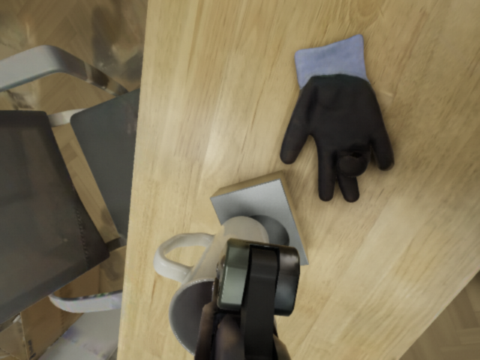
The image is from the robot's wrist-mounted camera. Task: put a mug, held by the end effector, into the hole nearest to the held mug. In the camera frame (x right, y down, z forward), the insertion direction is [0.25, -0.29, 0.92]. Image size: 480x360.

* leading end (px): (243, 239)
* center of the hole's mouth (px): (262, 239)
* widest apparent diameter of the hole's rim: 54 px
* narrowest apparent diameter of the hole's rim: 45 px
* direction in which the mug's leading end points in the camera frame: [0.15, -0.24, 0.96]
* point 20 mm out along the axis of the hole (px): (259, 247)
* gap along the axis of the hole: 10.9 mm
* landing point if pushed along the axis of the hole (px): (245, 234)
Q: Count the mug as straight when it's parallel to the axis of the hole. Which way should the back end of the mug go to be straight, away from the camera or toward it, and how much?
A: Away from the camera, 5 degrees.
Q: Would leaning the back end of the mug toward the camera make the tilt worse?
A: Yes
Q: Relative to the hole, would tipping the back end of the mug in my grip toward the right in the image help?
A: No
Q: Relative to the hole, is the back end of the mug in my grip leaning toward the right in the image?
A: Yes
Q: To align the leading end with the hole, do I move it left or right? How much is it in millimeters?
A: right, 23.9 mm
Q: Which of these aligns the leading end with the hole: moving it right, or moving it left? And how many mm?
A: right, 23.9 mm
